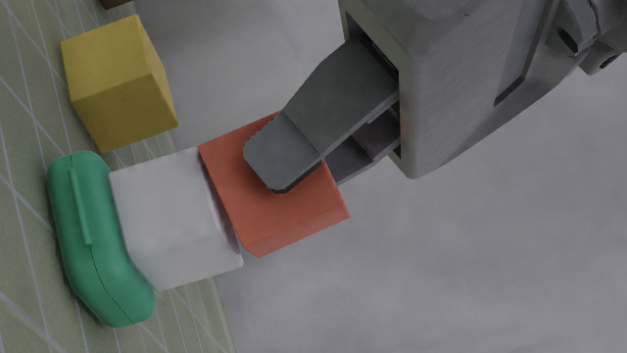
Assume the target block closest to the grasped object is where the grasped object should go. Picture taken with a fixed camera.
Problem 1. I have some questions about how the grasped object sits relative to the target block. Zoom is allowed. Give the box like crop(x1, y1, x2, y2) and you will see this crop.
crop(150, 60, 400, 310)
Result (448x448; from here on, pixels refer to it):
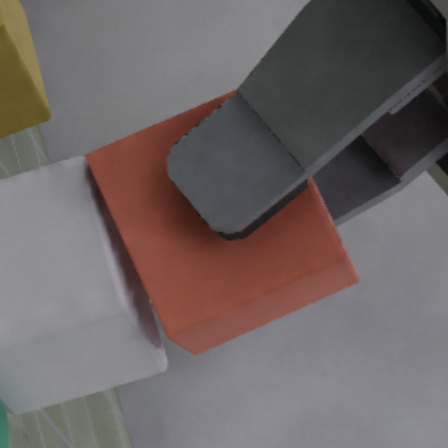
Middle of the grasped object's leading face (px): (139, 259)
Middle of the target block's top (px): (127, 261)
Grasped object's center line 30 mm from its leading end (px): (292, 187)
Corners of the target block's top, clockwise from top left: (80, 143), (128, 226), (174, 376), (126, 301)
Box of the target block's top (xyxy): [80, 143, 174, 376]
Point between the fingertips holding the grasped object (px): (203, 233)
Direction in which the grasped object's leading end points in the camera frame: [-0.90, 0.43, 0.00]
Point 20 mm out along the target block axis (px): (233, 223)
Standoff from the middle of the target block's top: 1.9 mm
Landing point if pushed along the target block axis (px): (129, 263)
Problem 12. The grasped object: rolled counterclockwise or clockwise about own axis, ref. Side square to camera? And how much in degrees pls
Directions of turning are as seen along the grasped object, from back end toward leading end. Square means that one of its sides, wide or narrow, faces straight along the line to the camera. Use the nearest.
Clockwise, 11°
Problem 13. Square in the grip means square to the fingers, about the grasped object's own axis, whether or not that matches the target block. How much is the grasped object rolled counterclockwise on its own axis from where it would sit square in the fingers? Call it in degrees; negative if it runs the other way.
0
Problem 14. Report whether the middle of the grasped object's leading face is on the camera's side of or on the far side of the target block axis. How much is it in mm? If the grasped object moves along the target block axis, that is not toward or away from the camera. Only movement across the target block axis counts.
Unclear from this view: somewhere between 8.0 mm to the camera's side and 4.0 mm to the far side. I'd look again from closer, or from another side.
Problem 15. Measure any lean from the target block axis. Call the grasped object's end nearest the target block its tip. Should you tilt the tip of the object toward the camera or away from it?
away
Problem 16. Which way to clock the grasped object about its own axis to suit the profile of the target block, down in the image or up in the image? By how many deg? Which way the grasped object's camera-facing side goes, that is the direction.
Up, 18°
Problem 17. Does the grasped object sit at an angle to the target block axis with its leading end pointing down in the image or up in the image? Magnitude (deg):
Down, 5°
